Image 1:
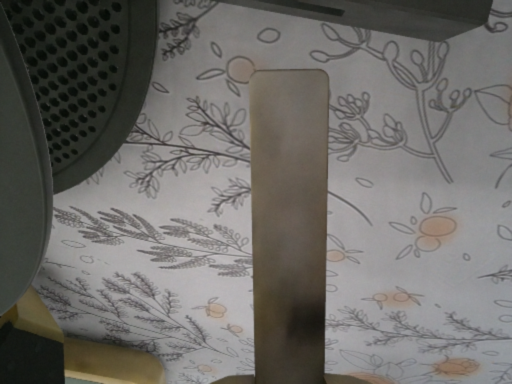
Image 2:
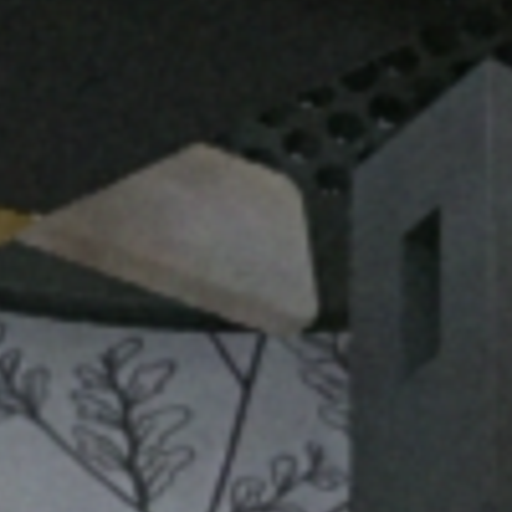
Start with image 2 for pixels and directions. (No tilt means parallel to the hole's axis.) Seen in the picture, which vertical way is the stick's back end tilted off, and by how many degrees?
Down, 7°
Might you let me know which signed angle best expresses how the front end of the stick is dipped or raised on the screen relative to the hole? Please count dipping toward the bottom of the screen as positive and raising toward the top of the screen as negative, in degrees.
-7°
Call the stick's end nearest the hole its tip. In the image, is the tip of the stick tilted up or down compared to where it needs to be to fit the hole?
up
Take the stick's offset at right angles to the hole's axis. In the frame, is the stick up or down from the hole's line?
It's down from the line in the frame.
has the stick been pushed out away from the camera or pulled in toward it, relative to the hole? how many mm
pushed out away from the camera, 1.0 mm
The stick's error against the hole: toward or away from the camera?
Away
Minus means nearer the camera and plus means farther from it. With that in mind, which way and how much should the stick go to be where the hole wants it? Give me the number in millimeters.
-1.0 mm
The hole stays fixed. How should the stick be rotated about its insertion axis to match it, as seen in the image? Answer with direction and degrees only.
counterclockwise 2 degrees
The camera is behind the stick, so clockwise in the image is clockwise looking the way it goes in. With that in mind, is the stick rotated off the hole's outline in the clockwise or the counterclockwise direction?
It's rotated off in the clockwise direction.
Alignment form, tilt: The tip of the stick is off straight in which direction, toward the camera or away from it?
The tip is off straight by 9° away from the camera.
